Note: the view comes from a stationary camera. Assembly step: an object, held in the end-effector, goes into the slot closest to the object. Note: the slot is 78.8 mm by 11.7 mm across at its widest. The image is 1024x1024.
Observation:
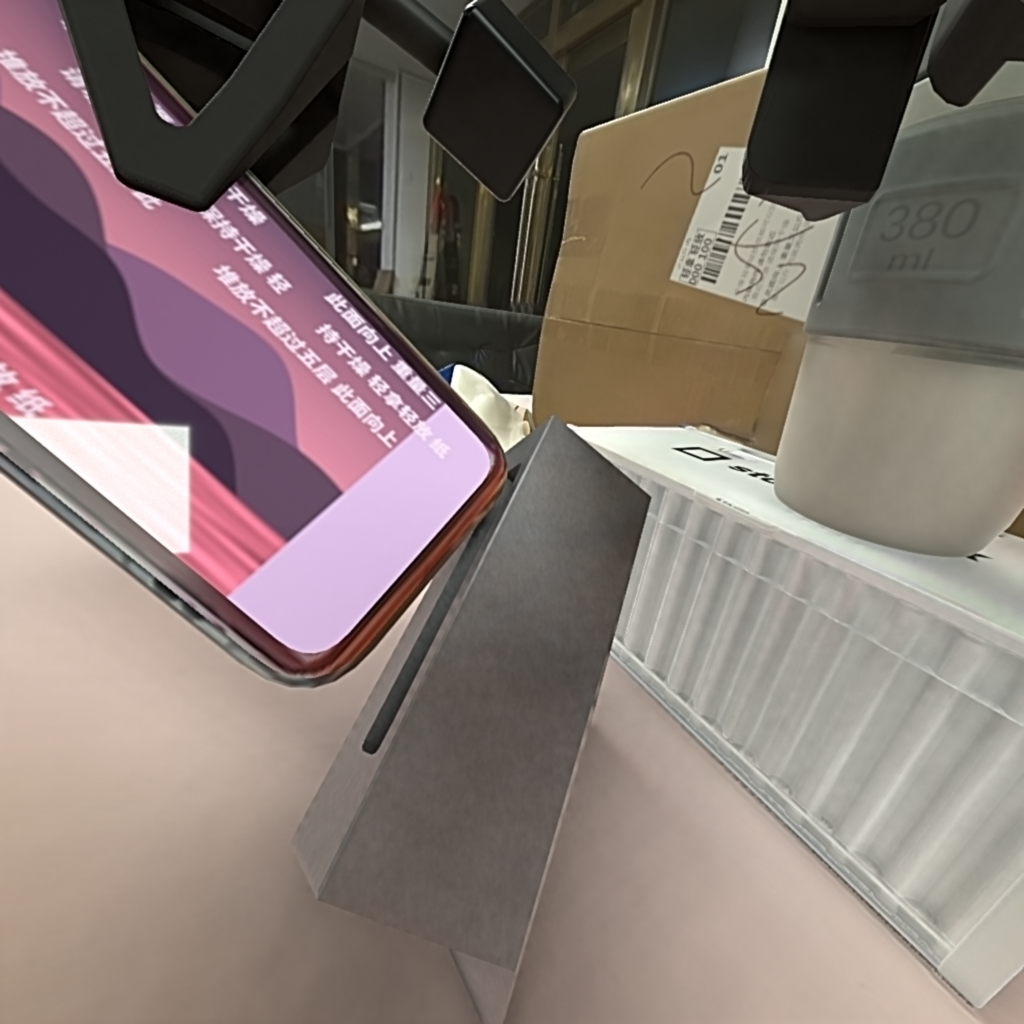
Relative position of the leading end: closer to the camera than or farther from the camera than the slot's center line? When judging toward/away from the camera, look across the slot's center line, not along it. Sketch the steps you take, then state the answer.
Leading end at (435, 571), slot at (453, 584)
Gap along the axis ≈ 6.2 mm
Pushed straight in, it lands at (456, 585)
Its miss has a component of 3.3 px closer to the camera
Scale that way ≈ 1.18 px/mm
Offset = 3.3 / 1.18 = 2.8 mm
Final answer: Closer

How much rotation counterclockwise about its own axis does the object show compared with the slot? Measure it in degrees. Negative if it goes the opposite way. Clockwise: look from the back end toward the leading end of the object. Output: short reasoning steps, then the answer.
Across its leading end, its midline runs from (342, 682) to (503, 490)
Matched to the slot, that would run from (343, 682) to (502, 490)
So it's rolled about 1° clockwise
Final answer: -1

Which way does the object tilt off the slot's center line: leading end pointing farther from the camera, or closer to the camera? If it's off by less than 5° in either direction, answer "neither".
neither

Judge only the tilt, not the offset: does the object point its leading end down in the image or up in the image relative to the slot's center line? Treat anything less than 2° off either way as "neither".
Down

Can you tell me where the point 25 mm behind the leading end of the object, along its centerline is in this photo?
(355, 495)

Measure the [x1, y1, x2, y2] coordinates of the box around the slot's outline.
[359, 459, 524, 756]

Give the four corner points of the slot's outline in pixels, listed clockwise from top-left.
(503, 474), (524, 459), (375, 756), (359, 749)

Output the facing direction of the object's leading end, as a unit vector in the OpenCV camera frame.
[0.68, 0.70, 0.20]

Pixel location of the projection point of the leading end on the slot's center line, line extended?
(432, 571)
